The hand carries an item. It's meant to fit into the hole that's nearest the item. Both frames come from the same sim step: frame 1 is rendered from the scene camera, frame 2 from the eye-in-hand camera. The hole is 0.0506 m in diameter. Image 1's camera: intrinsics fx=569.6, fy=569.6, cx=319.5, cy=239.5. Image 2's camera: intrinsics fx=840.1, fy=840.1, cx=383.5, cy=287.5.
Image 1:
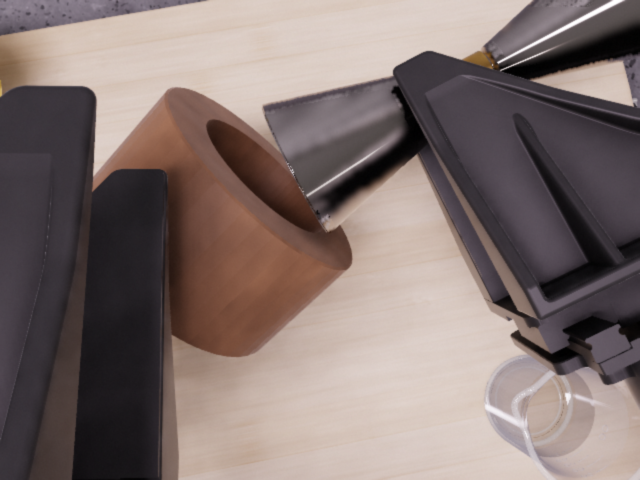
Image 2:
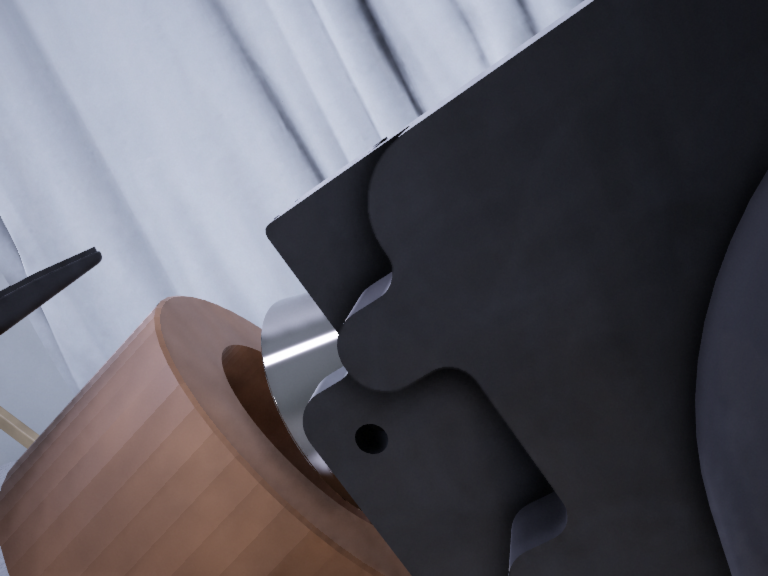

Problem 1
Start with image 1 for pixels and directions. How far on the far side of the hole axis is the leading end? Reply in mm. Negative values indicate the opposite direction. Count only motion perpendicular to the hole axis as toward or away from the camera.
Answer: -3.5

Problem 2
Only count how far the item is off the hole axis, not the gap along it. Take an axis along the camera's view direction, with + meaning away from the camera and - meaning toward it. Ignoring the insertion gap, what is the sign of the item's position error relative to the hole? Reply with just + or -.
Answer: -

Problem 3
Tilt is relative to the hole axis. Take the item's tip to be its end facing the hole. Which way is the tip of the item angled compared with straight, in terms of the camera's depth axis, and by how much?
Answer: Toward the camera, 8.2°

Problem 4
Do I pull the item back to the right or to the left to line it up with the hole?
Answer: left

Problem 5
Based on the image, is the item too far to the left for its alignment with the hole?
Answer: No

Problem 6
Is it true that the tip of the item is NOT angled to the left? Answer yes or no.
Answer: no
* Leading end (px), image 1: (295, 170)
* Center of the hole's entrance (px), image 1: (267, 175)
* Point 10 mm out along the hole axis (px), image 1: (288, 153)
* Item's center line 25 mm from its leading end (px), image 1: (365, 133)
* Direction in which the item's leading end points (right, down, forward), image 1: [-0.89, 0.45, 0.08]
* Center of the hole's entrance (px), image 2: (321, 434)
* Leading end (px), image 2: (341, 404)
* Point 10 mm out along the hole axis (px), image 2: (355, 397)
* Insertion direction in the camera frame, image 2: [-0.68, 0.73, 0.10]
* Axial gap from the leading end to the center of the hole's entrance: 8.6 mm
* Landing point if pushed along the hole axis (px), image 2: (310, 436)
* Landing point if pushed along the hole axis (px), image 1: (277, 189)

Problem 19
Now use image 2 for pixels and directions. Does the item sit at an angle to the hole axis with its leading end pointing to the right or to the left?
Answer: Left
